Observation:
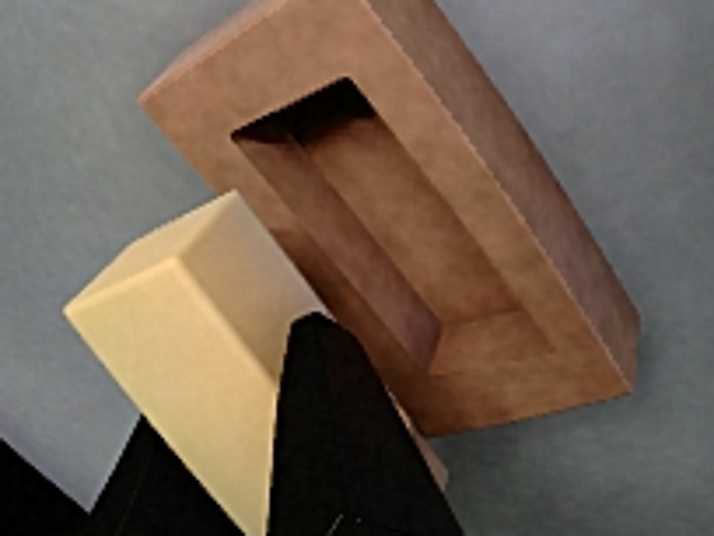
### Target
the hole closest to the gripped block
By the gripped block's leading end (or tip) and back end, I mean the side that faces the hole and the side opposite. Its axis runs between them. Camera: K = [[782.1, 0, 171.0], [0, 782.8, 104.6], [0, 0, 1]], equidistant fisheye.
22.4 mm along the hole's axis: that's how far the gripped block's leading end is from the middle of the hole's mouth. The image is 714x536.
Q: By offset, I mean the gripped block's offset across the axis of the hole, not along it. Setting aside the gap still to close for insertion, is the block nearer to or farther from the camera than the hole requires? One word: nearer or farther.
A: farther

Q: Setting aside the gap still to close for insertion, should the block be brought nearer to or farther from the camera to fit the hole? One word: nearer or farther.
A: nearer

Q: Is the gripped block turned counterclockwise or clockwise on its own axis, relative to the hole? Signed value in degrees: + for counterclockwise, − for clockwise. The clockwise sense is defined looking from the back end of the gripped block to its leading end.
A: 1

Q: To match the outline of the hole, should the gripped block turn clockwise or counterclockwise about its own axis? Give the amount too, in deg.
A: clockwise, 1 degree

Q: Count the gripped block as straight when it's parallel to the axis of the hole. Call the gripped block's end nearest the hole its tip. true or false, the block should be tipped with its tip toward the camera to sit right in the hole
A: true

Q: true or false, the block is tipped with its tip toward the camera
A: false
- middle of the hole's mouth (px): (400, 248)
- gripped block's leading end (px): (296, 361)
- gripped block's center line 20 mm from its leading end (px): (250, 444)
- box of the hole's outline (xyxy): [230, 82, 553, 373]
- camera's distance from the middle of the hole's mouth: 13.2 cm
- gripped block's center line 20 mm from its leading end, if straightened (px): (243, 462)
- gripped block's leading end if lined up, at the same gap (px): (359, 347)
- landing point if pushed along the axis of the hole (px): (342, 267)
